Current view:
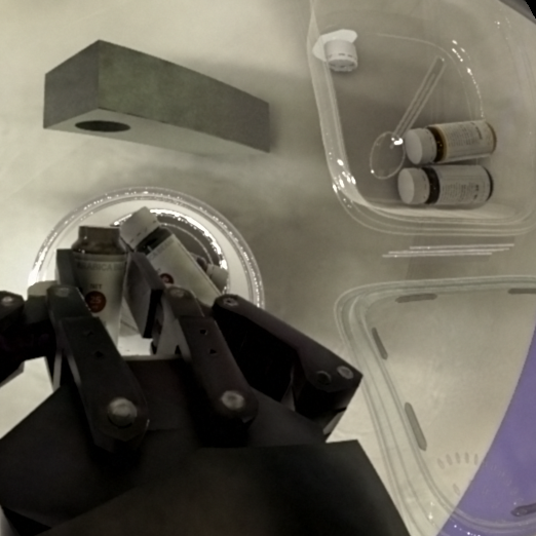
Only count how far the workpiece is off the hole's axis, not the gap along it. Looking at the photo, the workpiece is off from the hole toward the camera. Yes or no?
Yes

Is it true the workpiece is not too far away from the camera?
Yes

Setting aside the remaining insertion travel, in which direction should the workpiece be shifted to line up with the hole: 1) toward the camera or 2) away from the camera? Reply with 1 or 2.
2
